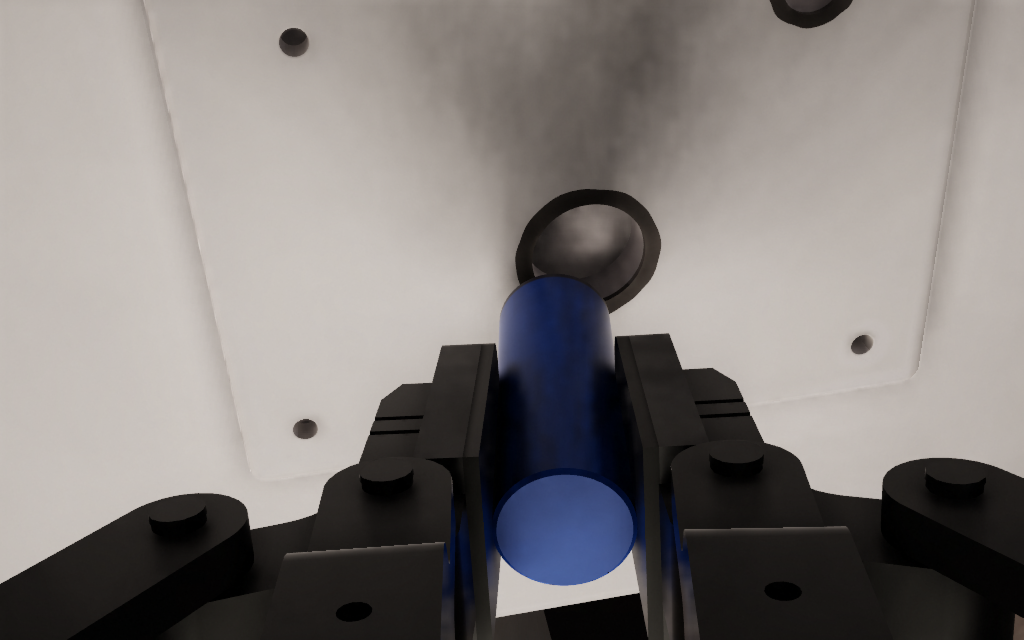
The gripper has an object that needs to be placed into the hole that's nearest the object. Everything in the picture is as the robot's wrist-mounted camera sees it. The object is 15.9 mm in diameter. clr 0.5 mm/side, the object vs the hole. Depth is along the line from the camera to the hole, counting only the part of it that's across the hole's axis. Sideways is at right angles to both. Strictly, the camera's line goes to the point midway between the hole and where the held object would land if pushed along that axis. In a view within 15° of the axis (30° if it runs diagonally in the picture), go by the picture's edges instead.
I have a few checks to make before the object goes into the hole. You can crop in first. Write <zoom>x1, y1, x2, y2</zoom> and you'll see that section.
<zoom>390, 90, 890, 590</zoom>
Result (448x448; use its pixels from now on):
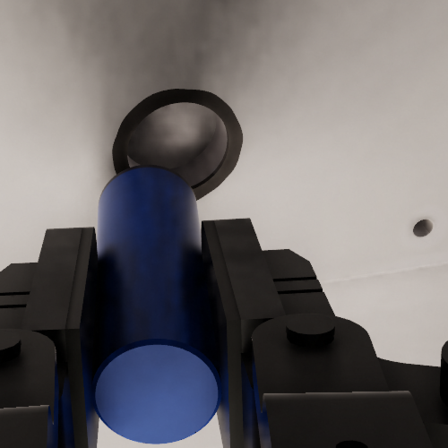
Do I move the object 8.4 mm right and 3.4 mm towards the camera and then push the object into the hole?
No. Tilt the object's tail end 8.0 degrees right and 8.5 degrees away from the camera, pivoting on its leading end. Then make that move, and slide it straight in.
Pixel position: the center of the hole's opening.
(178, 148)
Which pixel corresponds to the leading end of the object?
(147, 207)
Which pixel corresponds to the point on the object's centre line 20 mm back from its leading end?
(150, 272)
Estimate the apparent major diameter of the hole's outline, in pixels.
104 px
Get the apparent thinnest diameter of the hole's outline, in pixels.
87 px
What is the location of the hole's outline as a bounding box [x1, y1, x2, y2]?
[127, 102, 228, 192]
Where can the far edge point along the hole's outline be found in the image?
(194, 188)
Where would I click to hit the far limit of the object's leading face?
(163, 248)
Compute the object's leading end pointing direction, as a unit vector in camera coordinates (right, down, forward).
[0.01, -0.46, 0.89]
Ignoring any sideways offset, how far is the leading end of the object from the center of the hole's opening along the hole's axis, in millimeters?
7.4 mm
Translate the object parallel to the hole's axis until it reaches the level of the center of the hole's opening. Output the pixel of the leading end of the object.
(138, 184)
